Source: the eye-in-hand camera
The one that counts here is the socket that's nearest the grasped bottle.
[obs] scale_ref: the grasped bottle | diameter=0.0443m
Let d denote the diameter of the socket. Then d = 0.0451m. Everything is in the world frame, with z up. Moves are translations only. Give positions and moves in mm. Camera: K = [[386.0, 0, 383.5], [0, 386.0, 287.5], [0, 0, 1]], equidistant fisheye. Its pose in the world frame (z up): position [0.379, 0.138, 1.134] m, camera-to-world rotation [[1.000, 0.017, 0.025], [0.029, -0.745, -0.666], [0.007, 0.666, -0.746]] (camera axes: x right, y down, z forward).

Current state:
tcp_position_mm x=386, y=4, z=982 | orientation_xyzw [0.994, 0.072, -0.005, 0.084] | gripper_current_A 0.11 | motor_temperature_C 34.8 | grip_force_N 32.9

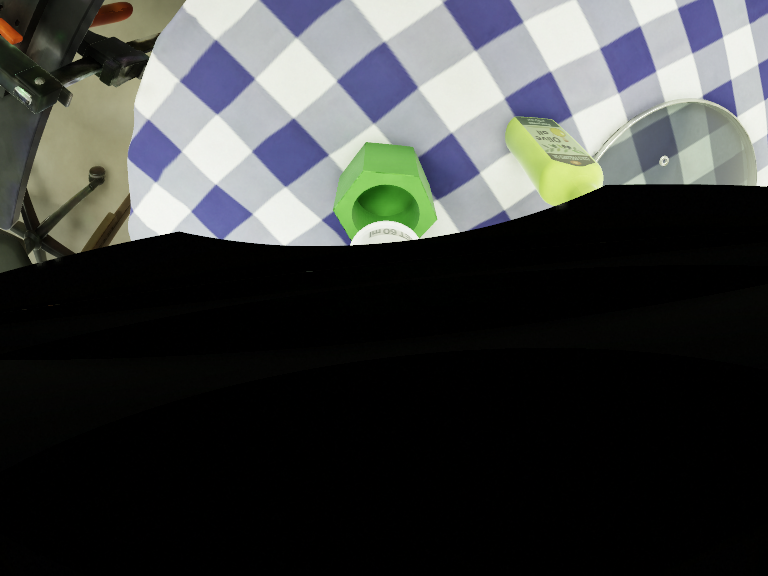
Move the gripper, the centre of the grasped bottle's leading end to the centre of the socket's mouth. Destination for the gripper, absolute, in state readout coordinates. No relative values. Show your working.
Now at x=386, y=4, z=982
Move by x=0, y=5, z=-39
x: 386 + 0 = 386
y: 4 + 5 = 9
z: 982 - 39 = 943
Final answer: x=386, y=9, z=943
